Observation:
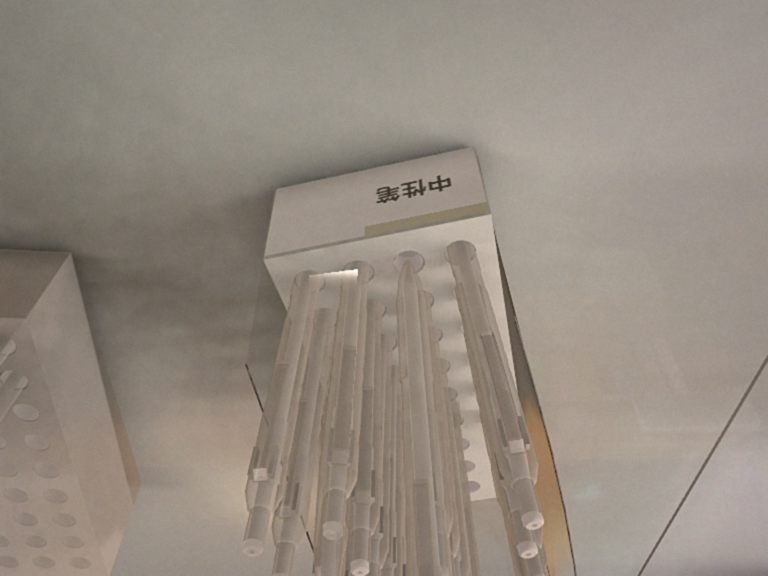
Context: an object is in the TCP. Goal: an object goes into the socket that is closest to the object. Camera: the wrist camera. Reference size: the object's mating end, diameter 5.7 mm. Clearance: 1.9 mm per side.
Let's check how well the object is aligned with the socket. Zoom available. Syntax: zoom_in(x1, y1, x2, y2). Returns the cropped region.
zoom_in(340, 210, 450, 320)
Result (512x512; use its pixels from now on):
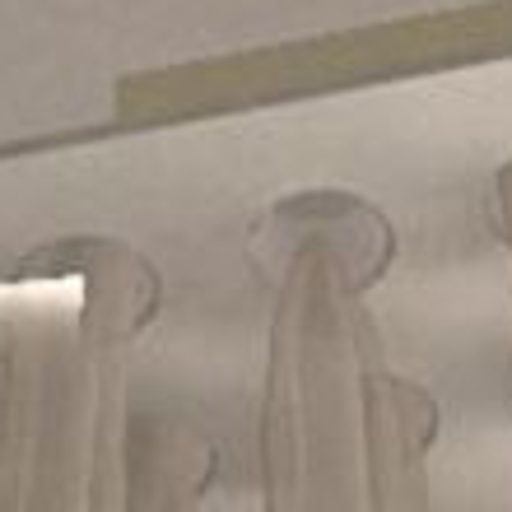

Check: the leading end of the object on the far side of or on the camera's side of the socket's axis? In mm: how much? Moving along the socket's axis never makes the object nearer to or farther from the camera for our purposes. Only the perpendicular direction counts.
3 mm to the camera's side

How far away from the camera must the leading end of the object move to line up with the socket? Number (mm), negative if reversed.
3

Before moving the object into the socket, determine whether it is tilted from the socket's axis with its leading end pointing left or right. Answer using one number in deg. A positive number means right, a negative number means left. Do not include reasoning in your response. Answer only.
0

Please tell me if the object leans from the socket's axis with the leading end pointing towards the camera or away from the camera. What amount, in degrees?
1° towards

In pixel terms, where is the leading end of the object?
[315, 230]

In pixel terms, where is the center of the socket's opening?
[320, 246]

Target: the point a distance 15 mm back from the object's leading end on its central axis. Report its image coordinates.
[325, 376]

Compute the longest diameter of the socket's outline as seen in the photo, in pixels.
135

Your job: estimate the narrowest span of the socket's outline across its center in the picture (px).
104

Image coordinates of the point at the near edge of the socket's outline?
[316, 193]

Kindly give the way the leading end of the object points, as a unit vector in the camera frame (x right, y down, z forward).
[-0.02, -0.68, 0.73]

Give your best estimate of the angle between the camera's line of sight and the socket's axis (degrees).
40

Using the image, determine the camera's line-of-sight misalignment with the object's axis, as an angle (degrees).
40

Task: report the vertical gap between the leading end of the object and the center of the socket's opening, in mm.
1

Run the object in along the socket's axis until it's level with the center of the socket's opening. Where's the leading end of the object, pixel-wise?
[314, 217]
